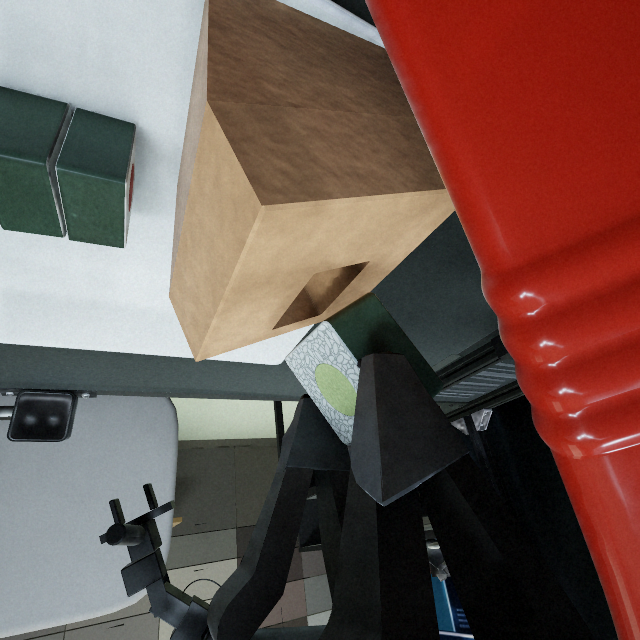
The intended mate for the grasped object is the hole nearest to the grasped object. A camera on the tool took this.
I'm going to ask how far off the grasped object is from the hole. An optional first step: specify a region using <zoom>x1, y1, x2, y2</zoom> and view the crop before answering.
<zoom>210, 190, 450, 430</zoom>
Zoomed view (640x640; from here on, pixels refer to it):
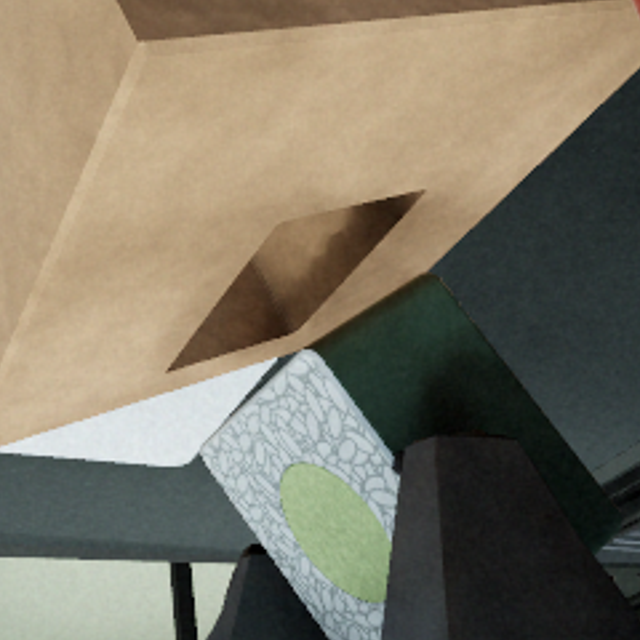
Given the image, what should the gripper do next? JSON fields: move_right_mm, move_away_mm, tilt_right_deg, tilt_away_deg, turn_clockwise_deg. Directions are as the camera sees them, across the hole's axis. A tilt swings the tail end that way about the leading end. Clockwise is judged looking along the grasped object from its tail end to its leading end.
{"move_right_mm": 2.7, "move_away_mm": 11.3, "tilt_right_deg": -8, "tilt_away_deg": -9, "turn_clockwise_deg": 4}
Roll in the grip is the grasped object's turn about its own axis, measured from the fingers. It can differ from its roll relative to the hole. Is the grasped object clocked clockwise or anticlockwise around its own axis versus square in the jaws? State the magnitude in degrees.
anticlockwise, 4 degrees
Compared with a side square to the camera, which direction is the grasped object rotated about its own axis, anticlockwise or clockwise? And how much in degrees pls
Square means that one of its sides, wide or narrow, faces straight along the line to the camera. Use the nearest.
clockwise, 33 degrees
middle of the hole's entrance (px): (288, 287)
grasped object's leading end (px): (304, 363)
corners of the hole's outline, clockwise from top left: (276, 223), (430, 187), (296, 332), (163, 373)
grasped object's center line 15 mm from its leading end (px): (376, 463)
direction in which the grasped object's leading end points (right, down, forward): [-0.58, -0.81, 0.10]
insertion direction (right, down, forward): [-0.45, -0.86, 0.24]
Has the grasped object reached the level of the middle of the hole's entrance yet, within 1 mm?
no
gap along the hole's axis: 13 mm
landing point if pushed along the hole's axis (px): (257, 272)
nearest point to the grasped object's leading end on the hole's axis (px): (332, 370)
